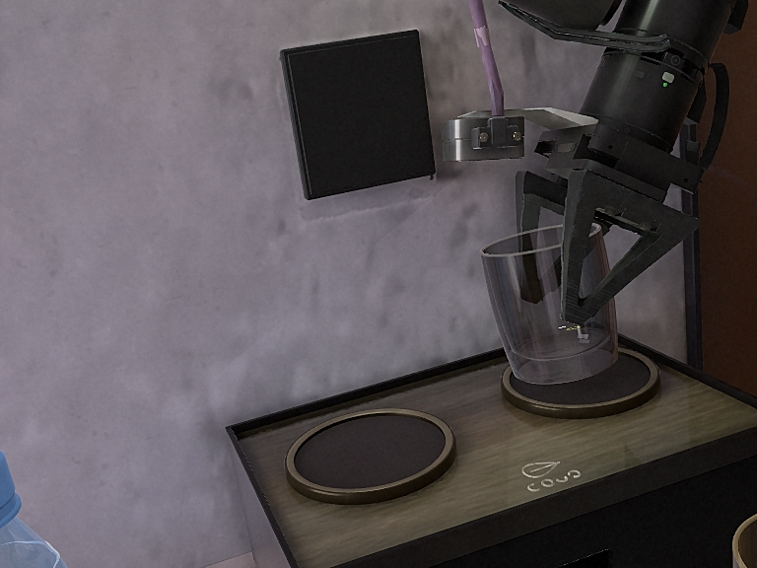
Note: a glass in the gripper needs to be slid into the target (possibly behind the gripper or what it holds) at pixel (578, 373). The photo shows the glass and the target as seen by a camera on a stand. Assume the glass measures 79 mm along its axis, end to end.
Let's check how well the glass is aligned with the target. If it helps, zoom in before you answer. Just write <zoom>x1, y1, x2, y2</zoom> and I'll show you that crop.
<zoom>410, 150, 750, 490</zoom>
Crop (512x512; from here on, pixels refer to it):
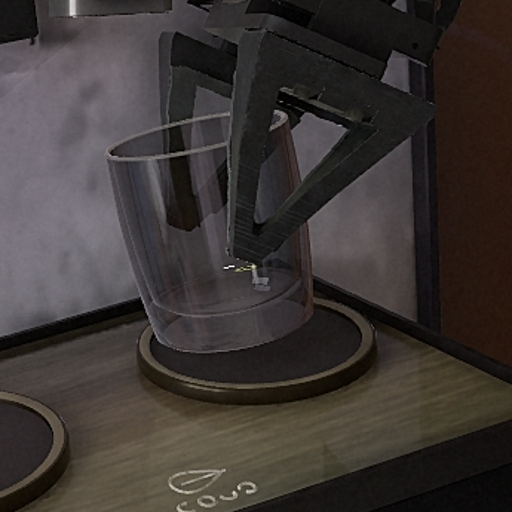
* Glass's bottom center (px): (234, 324)
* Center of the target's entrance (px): (253, 336)
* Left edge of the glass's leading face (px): (156, 337)
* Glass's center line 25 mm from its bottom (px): (221, 265)
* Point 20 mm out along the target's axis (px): (249, 289)
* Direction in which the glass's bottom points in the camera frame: [0.24, 0.95, 0.18]
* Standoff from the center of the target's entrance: 6.3 mm
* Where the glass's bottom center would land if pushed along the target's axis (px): (235, 339)
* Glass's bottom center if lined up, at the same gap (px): (252, 321)
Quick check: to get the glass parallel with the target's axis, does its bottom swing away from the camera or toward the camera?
Away
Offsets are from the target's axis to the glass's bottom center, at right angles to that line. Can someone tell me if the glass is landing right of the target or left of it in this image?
It's landing left of it.
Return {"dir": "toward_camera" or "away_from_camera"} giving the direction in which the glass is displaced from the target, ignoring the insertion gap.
{"dir": "toward_camera"}
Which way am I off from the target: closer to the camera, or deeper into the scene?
Closer to the camera.
